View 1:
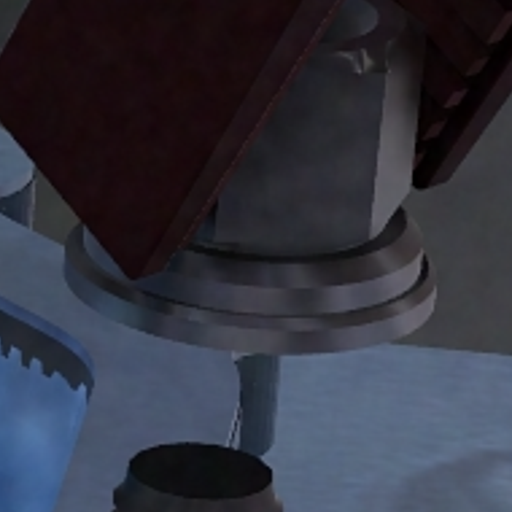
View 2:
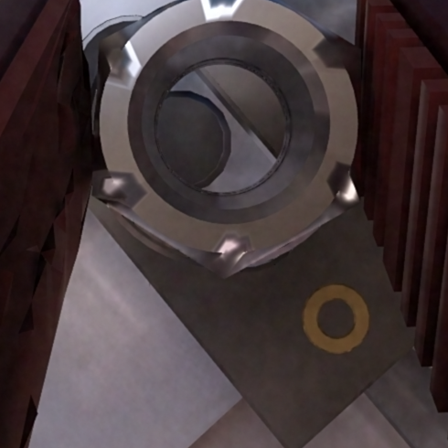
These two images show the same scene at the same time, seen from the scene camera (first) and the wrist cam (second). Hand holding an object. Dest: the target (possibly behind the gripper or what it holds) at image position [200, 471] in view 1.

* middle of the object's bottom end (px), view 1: x=249, y=284
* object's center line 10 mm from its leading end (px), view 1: x=259, y=175
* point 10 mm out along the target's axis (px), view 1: x=209, y=363
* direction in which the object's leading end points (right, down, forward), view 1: [-0.08, 0.91, 0.40]
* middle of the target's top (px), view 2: x=178, y=141
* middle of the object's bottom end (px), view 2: x=221, y=127
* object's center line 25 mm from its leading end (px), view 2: x=228, y=120
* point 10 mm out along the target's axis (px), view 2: x=175, y=141
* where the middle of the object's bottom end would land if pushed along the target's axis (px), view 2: x=219, y=130
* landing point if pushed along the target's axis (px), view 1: x=234, y=450
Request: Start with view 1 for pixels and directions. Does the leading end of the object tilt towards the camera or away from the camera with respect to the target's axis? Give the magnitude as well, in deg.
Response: 0°
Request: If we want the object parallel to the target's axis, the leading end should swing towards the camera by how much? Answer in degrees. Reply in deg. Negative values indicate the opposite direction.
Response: 0
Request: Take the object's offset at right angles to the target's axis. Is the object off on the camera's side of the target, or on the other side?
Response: the other side
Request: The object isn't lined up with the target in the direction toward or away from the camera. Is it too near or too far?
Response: Too far
